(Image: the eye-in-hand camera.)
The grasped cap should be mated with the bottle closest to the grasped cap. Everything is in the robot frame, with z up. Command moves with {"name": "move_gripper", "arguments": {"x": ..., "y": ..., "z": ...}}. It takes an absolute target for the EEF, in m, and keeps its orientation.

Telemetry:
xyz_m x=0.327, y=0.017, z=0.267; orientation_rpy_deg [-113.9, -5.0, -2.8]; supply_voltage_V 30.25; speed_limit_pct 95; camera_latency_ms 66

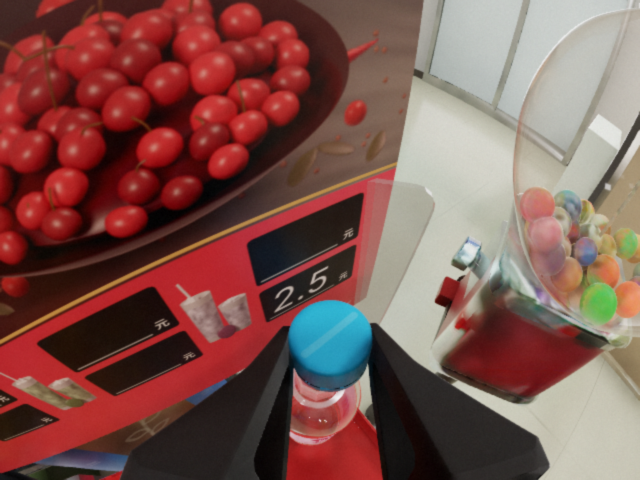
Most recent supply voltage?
30.25 V
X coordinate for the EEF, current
0.327
